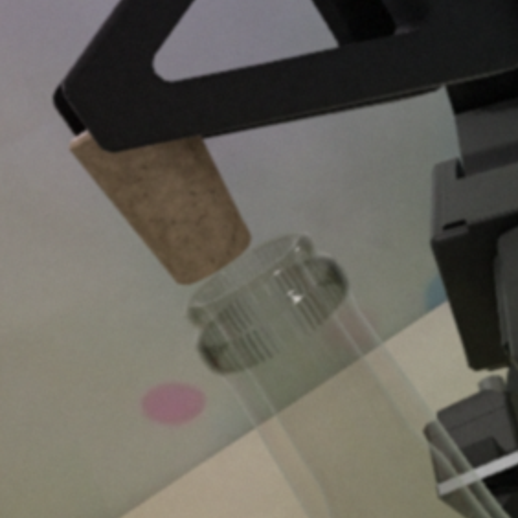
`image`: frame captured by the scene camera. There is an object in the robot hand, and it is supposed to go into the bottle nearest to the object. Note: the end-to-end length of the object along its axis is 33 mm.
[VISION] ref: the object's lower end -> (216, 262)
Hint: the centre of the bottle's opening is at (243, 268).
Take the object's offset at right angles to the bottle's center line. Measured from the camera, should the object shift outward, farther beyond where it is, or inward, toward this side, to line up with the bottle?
Inward
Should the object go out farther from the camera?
No
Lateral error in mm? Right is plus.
-4 mm
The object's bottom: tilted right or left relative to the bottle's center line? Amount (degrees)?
left, 1°
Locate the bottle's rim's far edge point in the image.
(236, 259)
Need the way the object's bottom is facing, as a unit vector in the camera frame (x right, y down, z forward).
[0.50, 0.82, 0.28]
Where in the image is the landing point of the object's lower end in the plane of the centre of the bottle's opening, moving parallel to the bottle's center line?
(223, 273)
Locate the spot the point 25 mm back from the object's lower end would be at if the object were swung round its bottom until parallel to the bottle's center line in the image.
(143, 152)
